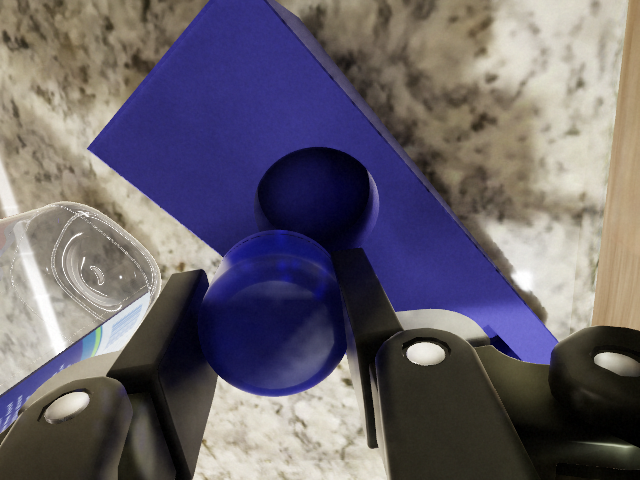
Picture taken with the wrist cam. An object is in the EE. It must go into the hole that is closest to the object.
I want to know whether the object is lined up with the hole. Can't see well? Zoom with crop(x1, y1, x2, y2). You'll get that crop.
crop(110, 90, 480, 460)
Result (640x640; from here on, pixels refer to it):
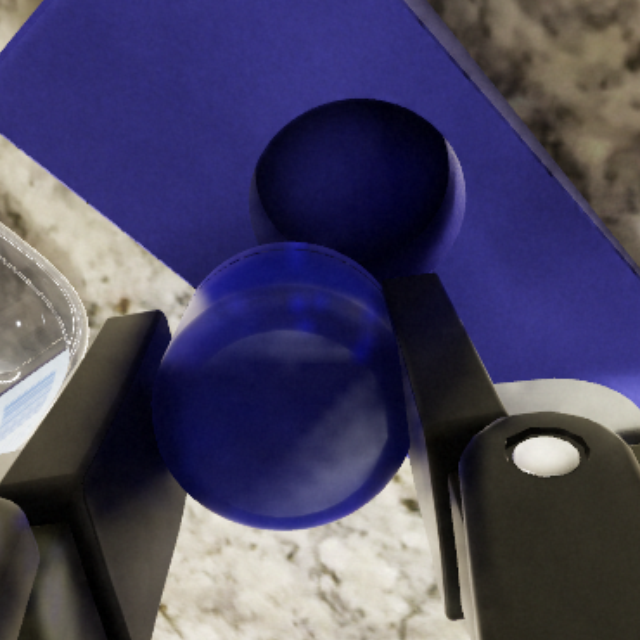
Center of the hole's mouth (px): [358, 206]
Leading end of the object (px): [291, 347]
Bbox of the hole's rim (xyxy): [248, 98, 464, 300]
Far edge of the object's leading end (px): [297, 444]
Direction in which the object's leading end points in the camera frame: [-0.07, -0.26, 0.96]
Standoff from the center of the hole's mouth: 12.6 mm
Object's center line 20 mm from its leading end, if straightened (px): [287, 446]
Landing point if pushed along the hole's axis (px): [293, 301]
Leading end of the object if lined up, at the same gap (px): [364, 243]
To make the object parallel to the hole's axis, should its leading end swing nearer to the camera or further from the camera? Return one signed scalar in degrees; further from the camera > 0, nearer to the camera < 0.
-11
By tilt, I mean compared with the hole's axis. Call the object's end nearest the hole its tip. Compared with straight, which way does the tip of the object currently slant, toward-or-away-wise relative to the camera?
Away from the camera
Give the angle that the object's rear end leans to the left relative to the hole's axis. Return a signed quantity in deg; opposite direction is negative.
0
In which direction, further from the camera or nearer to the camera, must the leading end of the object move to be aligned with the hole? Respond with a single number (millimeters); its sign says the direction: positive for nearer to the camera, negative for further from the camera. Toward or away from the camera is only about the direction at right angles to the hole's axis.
+15.5
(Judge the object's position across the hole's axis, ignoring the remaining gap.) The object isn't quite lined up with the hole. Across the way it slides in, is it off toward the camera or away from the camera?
away
